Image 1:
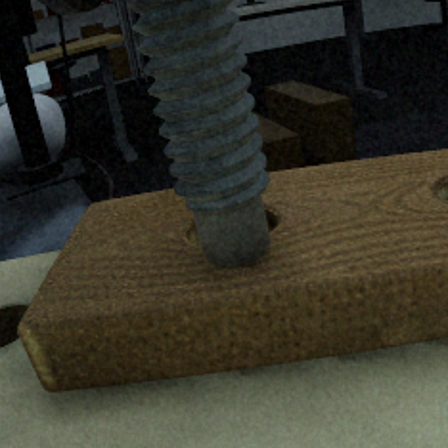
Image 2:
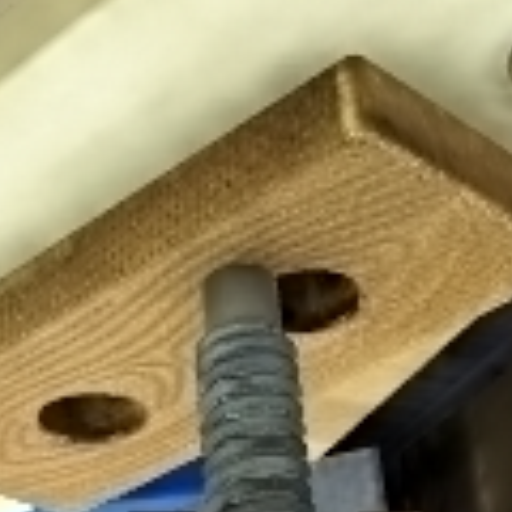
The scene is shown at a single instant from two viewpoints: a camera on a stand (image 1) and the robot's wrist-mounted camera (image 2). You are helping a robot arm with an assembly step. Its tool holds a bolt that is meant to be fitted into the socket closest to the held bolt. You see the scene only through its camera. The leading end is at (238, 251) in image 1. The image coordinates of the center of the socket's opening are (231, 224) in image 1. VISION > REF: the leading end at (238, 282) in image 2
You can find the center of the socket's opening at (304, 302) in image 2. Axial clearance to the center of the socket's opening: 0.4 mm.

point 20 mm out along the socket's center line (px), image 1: (204, 85)
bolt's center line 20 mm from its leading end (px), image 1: (202, 98)
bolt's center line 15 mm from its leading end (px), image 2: (249, 398)
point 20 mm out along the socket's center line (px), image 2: (322, 460)
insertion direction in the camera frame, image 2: [-0.03, -0.84, 0.54]
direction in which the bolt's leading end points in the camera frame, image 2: [-0.02, -0.81, 0.58]
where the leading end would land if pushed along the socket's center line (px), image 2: (238, 279)
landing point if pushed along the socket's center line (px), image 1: (238, 254)
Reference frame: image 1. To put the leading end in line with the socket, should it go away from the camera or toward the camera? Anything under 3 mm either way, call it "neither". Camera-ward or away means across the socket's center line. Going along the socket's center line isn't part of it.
away
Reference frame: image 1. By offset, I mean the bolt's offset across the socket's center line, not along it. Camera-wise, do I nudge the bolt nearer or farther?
farther
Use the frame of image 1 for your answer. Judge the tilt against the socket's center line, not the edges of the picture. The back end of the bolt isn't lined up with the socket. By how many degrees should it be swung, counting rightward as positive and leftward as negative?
+2°
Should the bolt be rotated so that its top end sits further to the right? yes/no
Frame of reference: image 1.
yes
